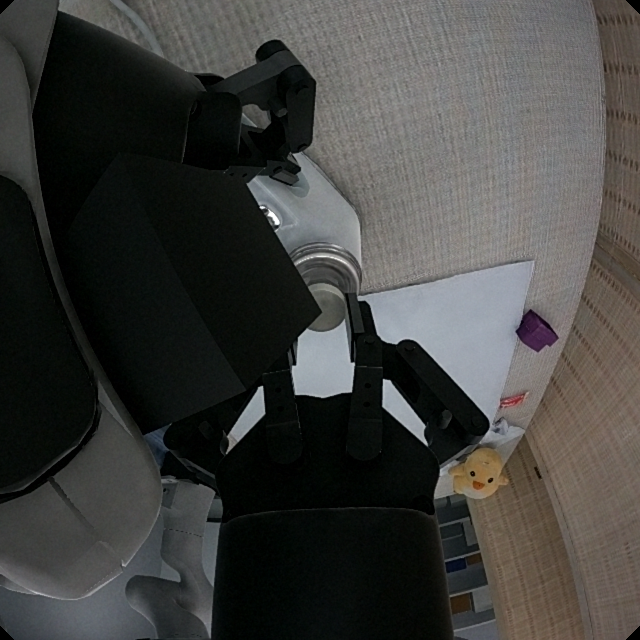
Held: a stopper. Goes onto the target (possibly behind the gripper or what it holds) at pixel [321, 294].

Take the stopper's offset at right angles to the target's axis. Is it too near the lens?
No
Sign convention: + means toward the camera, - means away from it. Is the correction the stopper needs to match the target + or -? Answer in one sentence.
The correction is +.
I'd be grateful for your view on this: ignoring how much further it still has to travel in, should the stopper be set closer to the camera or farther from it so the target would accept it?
closer
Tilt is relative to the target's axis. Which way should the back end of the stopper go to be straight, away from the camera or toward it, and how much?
Away from the camera, 6 degrees.
